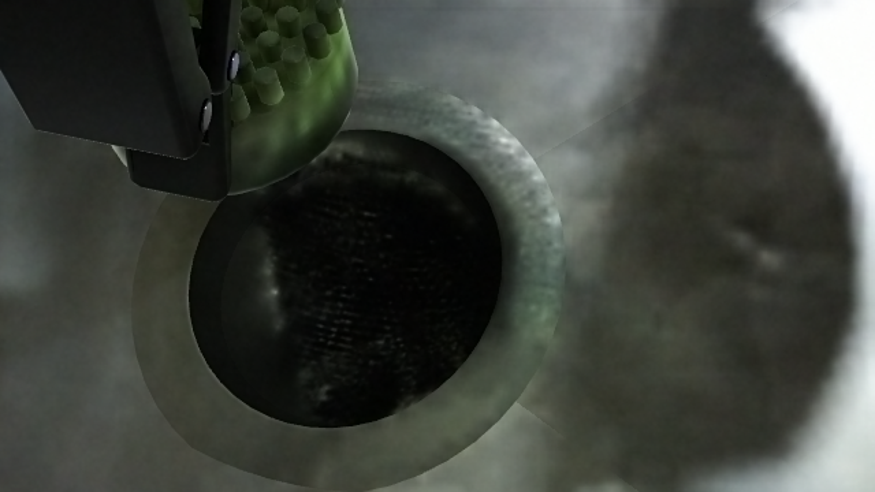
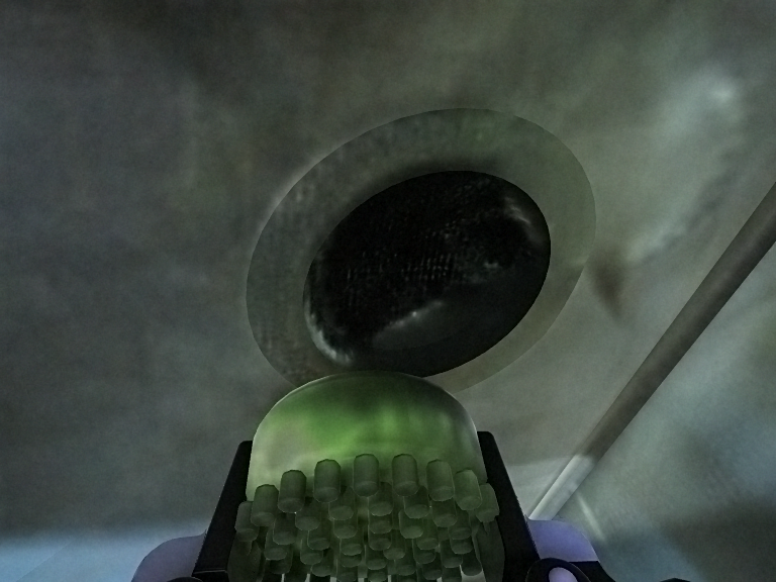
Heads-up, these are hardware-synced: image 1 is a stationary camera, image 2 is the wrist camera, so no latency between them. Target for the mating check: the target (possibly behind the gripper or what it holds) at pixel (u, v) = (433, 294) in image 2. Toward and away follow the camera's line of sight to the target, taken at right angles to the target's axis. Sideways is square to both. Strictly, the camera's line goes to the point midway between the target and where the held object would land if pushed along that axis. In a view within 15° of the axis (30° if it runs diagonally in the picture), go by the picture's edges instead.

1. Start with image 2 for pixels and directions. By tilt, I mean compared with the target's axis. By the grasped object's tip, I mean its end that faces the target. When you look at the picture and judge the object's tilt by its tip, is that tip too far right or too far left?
The tip is too far right.

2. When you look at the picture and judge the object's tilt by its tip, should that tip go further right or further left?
The tip should go further left.

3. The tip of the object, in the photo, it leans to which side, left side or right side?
right

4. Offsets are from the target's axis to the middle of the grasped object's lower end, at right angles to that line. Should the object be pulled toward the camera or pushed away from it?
pulled

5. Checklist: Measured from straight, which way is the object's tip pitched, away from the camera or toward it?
The tip is pitched 4° away from the camera.

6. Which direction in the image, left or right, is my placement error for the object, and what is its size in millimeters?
Left, 34.9 mm

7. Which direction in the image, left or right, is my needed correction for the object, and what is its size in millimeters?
Right, 34.9 mm
